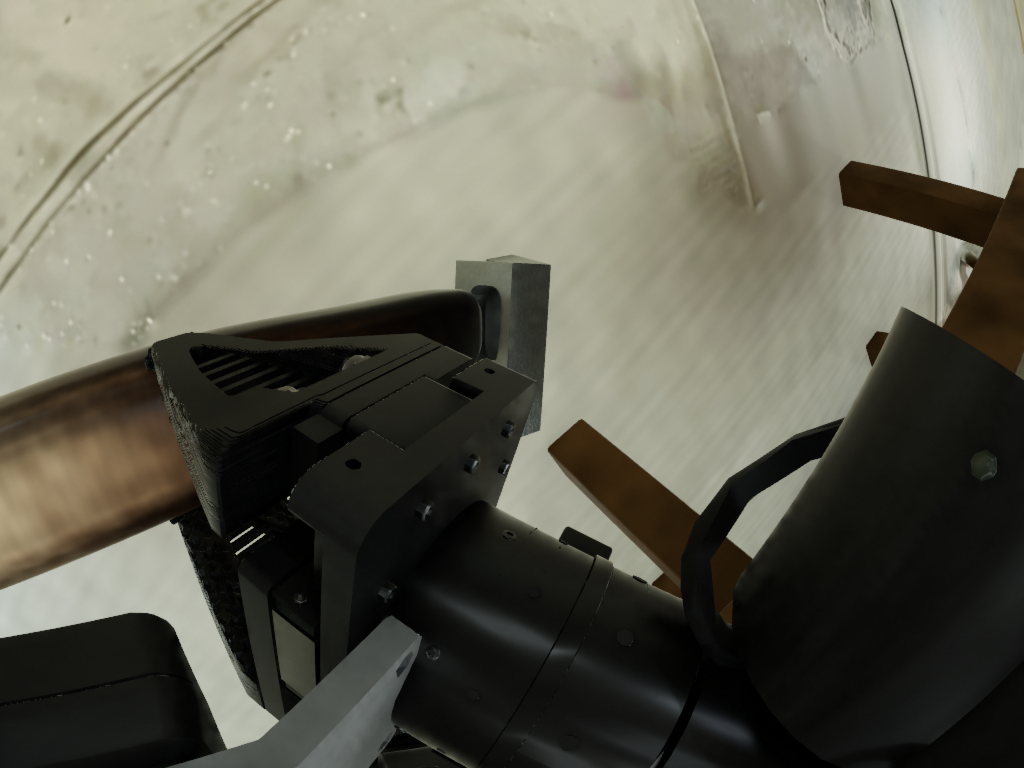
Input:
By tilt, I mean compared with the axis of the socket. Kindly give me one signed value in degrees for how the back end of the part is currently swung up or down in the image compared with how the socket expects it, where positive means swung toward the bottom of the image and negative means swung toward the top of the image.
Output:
+8°

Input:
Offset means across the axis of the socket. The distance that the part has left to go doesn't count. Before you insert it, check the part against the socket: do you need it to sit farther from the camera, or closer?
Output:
Farther

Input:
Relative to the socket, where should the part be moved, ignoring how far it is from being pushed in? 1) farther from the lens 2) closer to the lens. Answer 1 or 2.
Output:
1

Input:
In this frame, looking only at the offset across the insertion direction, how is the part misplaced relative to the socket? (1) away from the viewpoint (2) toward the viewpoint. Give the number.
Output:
2

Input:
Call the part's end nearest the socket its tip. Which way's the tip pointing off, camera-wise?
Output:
Away from the camera.

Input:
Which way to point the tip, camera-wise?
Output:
Toward the camera.

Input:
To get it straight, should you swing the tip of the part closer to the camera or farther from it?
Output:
closer
